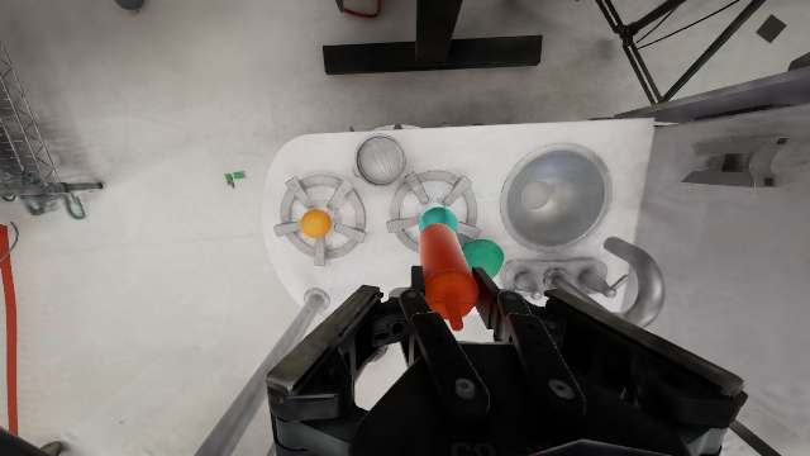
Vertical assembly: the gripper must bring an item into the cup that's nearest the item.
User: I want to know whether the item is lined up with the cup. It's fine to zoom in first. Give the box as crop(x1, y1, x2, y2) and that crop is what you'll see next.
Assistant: crop(330, 170, 530, 370)
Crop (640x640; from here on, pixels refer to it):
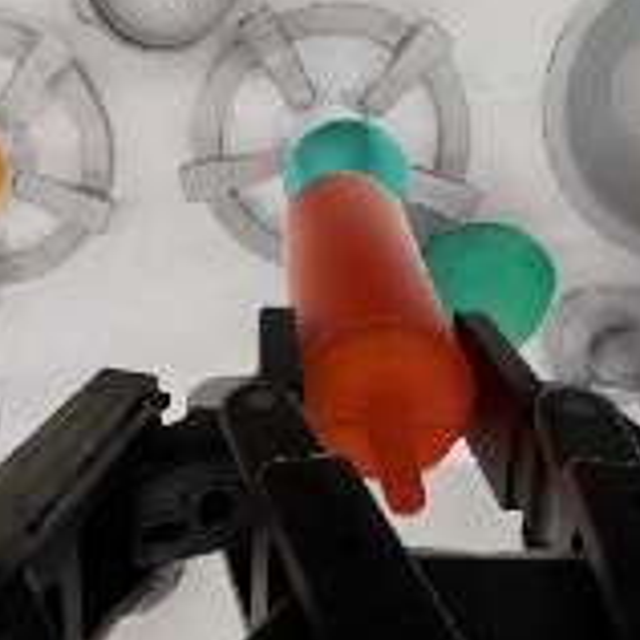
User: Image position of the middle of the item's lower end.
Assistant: (342, 226)
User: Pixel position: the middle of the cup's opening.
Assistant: (345, 178)
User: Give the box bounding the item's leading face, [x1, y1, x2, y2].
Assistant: [282, 169, 403, 280]
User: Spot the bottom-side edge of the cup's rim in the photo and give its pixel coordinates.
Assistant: (344, 235)
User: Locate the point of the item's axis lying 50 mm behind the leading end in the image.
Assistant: (361, 311)
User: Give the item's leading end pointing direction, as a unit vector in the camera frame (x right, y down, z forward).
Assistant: [0.03, -0.34, 0.94]
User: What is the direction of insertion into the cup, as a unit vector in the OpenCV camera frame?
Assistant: [0.02, -0.24, 0.97]
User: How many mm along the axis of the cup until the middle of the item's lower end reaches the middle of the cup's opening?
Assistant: Unclear when looking along the axis: about 64 to 97 mm. A side view would settle it.
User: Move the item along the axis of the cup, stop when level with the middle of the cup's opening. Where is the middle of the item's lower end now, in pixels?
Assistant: (321, 164)
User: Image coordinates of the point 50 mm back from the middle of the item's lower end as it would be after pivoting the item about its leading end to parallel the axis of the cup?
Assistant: (364, 290)
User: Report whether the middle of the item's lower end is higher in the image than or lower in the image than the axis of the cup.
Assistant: Higher
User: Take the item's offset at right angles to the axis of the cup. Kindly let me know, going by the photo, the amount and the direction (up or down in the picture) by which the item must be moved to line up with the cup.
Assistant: Down, 5 mm
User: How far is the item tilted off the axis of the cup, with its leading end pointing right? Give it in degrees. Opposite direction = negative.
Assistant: 0
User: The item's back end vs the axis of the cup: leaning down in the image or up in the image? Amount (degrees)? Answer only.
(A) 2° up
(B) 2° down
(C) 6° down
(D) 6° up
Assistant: C
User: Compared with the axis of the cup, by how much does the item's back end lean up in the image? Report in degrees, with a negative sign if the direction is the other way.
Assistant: -6
